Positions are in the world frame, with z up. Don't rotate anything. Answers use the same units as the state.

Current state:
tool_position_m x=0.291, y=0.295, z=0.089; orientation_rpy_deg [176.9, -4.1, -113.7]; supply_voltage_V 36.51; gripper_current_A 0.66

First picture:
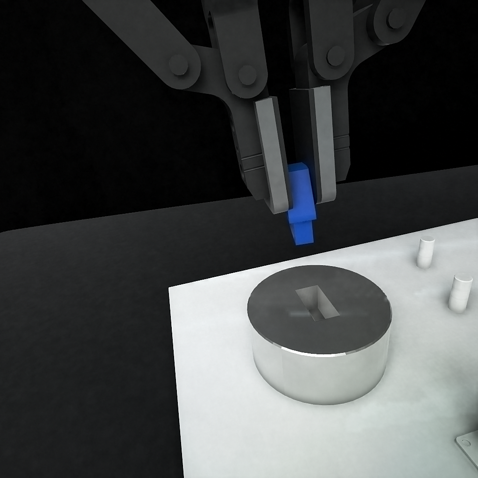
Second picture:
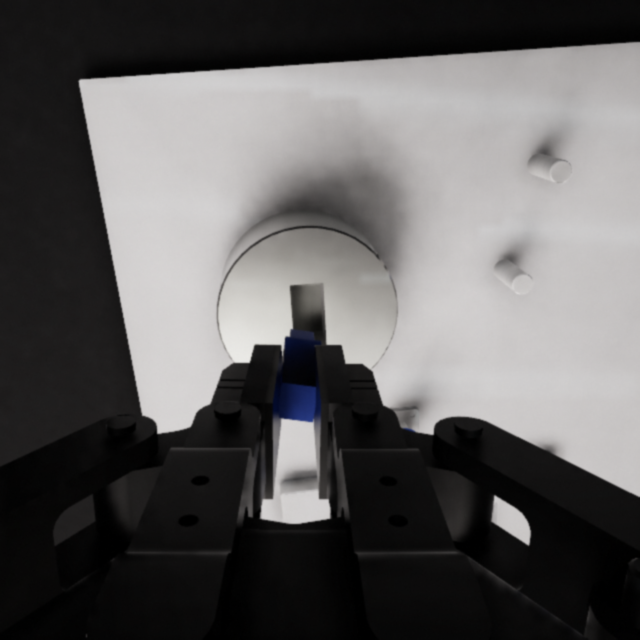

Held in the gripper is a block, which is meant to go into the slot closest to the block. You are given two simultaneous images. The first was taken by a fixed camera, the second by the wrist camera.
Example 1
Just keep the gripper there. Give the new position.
x=0.291, y=0.295, z=0.089

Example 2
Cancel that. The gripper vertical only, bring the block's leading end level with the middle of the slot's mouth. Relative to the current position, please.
x=0.000, y=0.000, z=-0.035
